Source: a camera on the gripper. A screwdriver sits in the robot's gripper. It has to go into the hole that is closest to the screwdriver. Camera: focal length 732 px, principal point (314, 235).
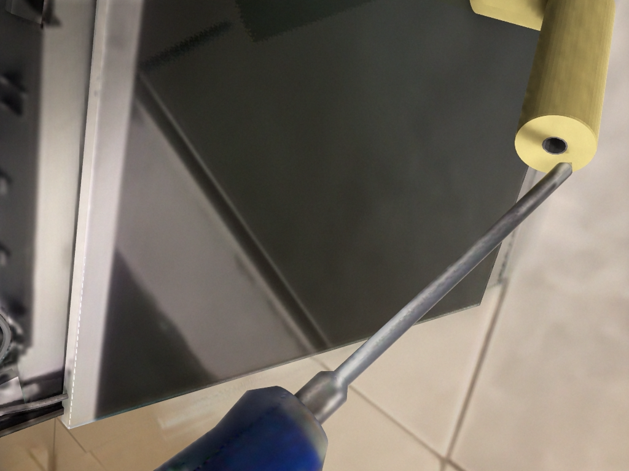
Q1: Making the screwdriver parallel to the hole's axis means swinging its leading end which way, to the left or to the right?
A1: left
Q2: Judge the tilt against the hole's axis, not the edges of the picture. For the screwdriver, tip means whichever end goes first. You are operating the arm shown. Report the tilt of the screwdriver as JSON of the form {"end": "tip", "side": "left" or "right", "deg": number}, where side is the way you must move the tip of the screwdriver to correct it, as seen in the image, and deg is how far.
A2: {"end": "tip", "side": "left", "deg": 25}
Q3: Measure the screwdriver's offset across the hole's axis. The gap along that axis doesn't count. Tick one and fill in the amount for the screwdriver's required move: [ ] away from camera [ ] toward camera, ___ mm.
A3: Toward camera, 2.2 mm
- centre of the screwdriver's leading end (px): (571, 162)
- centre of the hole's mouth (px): (554, 145)
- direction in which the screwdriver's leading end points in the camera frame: [0.69, -0.57, 0.44]
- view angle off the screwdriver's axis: 46°
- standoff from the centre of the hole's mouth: 2.3 mm
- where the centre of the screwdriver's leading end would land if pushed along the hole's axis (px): (572, 155)
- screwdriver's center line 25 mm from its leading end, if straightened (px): (558, 245)
